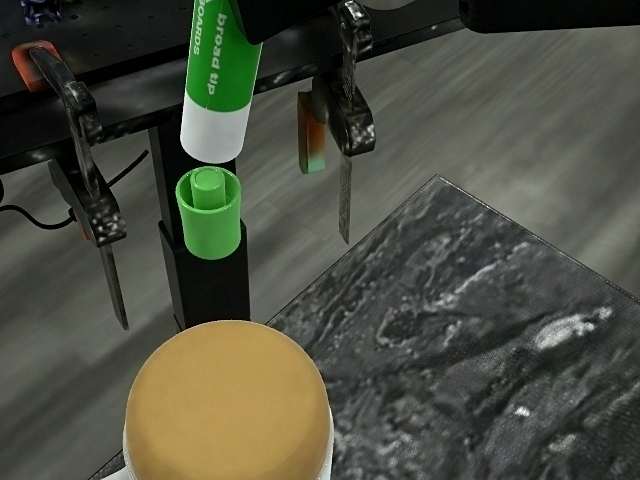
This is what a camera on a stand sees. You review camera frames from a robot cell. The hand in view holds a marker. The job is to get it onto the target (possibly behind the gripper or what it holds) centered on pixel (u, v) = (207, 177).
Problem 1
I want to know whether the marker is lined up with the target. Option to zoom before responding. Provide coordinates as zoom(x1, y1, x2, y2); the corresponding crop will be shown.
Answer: zoom(130, 0, 330, 200)
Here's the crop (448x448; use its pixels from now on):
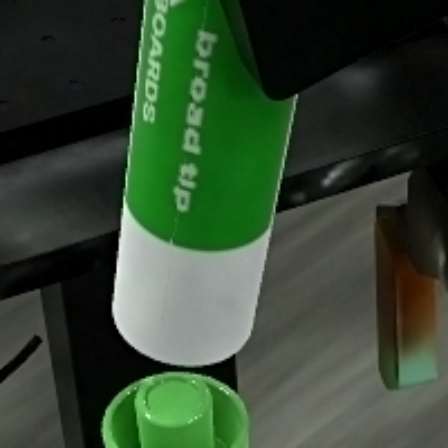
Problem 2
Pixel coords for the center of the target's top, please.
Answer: [173, 396]
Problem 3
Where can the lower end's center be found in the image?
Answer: [182, 319]
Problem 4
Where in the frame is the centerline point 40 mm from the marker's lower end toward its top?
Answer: [223, 49]
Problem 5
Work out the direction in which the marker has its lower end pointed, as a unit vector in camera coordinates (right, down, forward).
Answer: [-0.20, 0.63, 0.75]
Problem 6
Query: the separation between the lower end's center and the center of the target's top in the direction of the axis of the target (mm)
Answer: 12.5 mm
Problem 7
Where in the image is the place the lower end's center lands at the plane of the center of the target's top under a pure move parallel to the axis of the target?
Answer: [187, 391]
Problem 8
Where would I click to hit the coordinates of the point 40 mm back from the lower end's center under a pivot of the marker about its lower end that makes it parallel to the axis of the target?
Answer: [162, 42]
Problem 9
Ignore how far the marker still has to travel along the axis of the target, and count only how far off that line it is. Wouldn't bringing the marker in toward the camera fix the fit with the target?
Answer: Yes
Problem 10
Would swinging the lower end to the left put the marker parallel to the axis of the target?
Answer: No
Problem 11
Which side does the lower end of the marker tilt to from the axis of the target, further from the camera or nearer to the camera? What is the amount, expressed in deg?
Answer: Further, 1°
